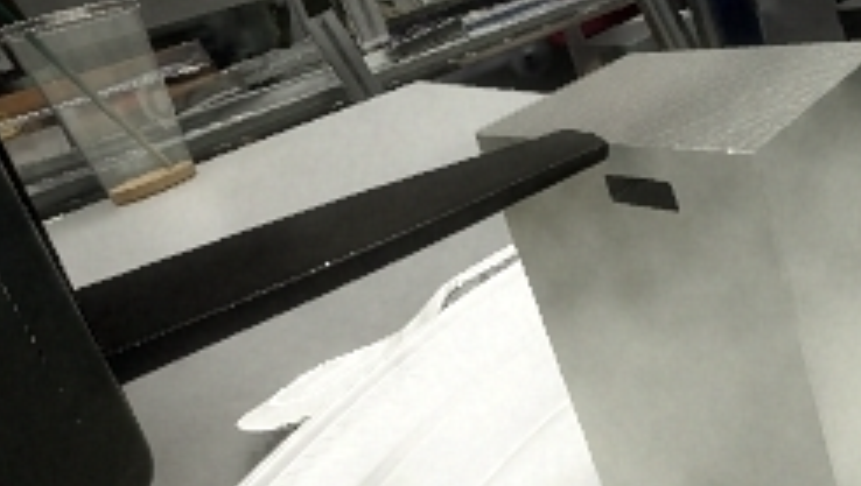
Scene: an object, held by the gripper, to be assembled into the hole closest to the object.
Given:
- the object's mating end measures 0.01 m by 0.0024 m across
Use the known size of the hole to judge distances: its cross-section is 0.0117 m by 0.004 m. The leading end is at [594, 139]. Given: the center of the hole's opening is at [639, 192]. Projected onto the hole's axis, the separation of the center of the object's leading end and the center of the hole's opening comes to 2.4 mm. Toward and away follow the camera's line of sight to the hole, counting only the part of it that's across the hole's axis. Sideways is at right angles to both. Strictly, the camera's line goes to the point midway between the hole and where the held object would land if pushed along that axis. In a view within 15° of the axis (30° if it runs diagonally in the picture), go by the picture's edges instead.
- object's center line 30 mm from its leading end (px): [318, 249]
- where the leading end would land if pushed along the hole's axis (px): [608, 131]

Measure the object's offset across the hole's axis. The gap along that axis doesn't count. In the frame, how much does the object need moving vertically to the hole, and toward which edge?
8 mm, toward the bottom edge

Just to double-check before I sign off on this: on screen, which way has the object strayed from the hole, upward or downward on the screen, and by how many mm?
Upward, 8 mm

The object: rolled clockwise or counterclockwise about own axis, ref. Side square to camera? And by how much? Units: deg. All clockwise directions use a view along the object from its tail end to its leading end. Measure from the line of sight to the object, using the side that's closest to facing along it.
clockwise, 27°

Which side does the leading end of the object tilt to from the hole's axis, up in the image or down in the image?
down

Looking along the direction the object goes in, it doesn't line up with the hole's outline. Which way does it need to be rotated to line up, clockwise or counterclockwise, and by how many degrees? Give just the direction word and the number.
counterclockwise 10

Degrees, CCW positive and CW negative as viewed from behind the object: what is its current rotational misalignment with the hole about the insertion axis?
-10°
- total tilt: 8°
